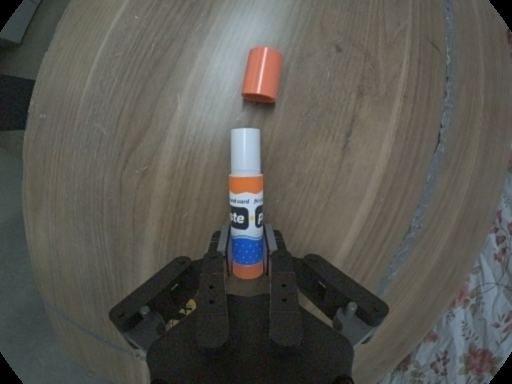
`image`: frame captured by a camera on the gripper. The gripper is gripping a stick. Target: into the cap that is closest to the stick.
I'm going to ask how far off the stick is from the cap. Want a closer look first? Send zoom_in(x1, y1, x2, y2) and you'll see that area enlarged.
zoom_in(160, 60, 350, 250)
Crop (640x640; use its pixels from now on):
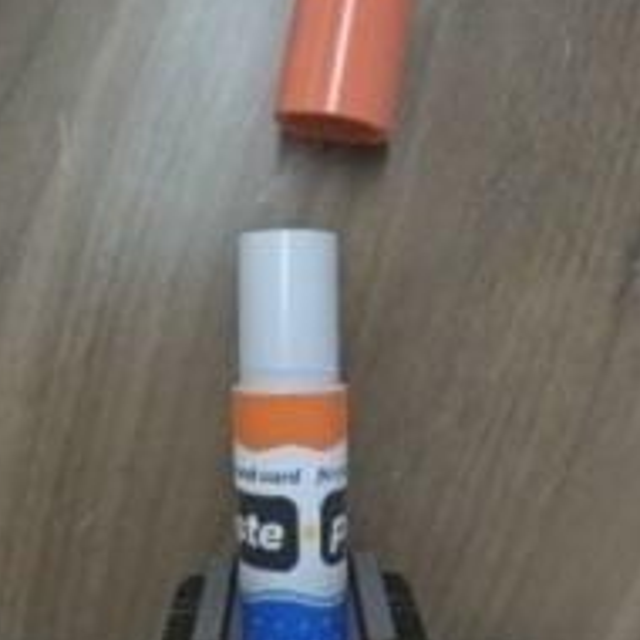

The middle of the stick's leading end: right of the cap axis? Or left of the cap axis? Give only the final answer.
Left

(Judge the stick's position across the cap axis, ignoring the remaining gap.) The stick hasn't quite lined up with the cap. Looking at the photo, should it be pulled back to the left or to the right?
It should be pulled back to the right.

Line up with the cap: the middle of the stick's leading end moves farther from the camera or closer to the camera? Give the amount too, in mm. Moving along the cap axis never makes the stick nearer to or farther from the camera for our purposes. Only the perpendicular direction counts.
Unclear from this view: somewhere between 7.0 mm closer and 7.0 mm farther. I'd look again from closer, or from another side.

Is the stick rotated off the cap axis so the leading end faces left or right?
Left

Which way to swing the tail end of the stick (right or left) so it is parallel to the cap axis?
Left

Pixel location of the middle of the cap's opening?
[331, 128]

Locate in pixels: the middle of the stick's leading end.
[287, 236]

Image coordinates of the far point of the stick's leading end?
[288, 242]

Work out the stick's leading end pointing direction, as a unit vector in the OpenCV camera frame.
[-0.01, -0.99, -0.17]
